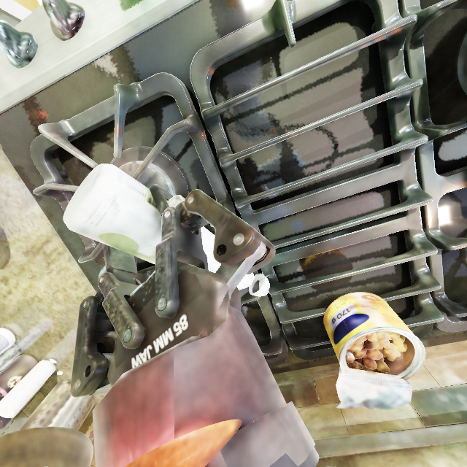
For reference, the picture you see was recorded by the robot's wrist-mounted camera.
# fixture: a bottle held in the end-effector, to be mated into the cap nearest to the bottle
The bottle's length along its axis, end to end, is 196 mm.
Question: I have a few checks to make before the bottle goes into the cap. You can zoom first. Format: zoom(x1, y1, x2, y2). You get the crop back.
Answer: zoom(190, 220, 290, 320)
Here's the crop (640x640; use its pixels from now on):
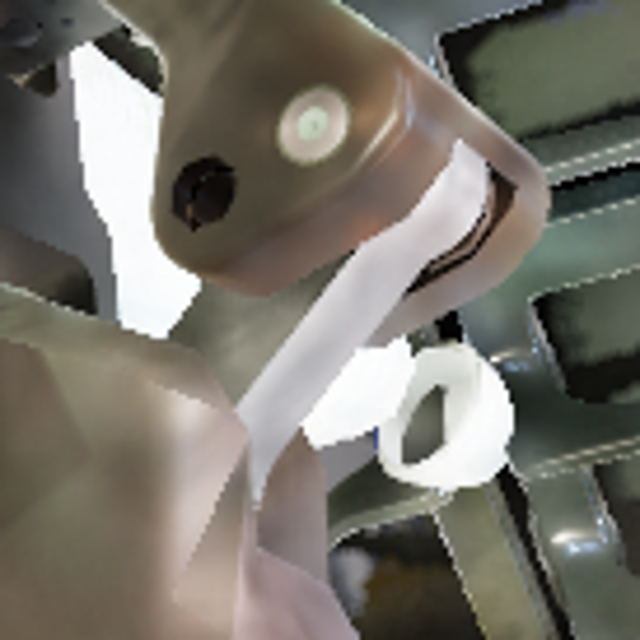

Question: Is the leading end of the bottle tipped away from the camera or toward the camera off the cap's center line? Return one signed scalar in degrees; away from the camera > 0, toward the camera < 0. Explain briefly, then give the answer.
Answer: If it were straight, the bottle would be seen about 57° from end-on
It's seen about 39° from end-on
Its tail end leans 57 - 39 = 18° toward the camera, so its leading end points away from the camera
=> +18

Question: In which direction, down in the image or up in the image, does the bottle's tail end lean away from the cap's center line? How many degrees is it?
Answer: 3° down

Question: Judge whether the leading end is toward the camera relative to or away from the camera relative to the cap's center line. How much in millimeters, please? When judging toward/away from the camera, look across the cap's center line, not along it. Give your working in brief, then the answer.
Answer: Leading end at [358, 372], cap at [424, 406]
Gap along the axis ≈ 26.2 mm
Pushed straight in, it lands at [450, 429]
Its miss has a component of 34.0 px toward the camera
Scale that way ≈ 2.86 px/mm
Offset = 34.0 / 2.86 = 11.9 mm
=> 11.9 mm toward

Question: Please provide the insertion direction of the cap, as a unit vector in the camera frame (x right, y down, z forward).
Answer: [0.75, 0.53, 0.40]

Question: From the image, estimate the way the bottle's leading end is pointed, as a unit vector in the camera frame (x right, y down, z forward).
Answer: [0.60, 0.43, 0.68]

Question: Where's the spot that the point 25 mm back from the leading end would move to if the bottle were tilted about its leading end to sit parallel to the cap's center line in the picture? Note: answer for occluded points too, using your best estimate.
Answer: [264, 314]
